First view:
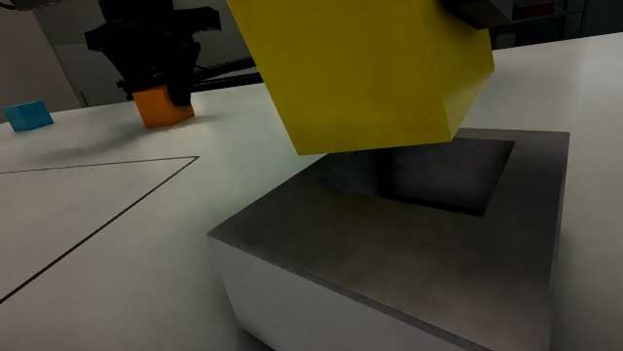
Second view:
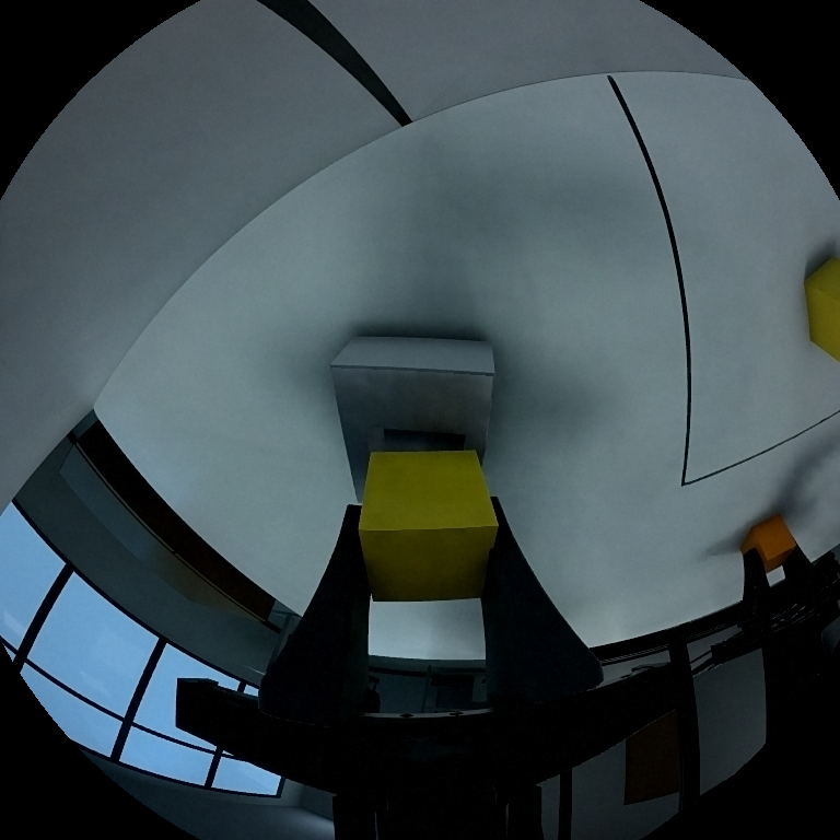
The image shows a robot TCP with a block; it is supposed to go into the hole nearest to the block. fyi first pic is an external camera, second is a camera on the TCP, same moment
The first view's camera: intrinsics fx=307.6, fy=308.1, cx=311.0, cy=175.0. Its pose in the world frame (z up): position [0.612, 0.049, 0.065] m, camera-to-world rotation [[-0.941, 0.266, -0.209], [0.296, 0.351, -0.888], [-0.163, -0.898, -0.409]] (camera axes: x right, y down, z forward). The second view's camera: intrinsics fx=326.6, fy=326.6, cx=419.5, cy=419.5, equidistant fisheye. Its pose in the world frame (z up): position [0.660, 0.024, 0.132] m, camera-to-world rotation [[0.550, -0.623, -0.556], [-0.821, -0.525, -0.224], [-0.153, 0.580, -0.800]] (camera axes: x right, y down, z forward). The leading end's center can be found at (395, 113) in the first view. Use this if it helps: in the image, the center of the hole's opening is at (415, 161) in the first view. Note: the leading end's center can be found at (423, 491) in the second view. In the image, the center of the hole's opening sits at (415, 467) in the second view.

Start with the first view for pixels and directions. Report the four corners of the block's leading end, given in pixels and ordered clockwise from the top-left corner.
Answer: (297, 156), (366, 98), (495, 69), (451, 142)
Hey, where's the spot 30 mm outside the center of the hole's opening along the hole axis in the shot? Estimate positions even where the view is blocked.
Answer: (412, 42)
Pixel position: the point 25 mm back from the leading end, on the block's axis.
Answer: (365, 15)
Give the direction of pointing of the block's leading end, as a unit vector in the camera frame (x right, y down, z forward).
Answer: [0.39, 0.84, 0.38]
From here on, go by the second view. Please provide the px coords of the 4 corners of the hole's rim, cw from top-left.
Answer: (365, 426), (465, 434), (459, 502), (376, 493)
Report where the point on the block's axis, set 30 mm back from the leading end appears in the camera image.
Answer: (426, 547)
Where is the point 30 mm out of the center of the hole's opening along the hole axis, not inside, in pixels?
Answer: (402, 522)
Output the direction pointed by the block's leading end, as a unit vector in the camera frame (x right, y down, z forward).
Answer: [-0.03, -0.47, 0.88]
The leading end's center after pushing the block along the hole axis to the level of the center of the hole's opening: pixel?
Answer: (427, 469)
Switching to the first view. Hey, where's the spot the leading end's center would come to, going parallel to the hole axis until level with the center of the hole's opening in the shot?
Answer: (397, 159)
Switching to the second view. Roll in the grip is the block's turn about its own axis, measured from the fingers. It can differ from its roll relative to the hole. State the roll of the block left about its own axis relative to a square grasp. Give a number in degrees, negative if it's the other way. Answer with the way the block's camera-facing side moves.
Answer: 1
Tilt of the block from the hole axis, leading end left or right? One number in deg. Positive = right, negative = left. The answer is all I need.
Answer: -9
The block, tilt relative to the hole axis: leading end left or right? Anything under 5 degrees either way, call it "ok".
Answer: Left
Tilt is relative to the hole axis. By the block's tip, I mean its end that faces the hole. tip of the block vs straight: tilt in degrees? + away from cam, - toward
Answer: +10°
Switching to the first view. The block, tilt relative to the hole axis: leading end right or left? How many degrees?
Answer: Right, 13 degrees
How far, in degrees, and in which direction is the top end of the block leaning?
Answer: 13° to the left
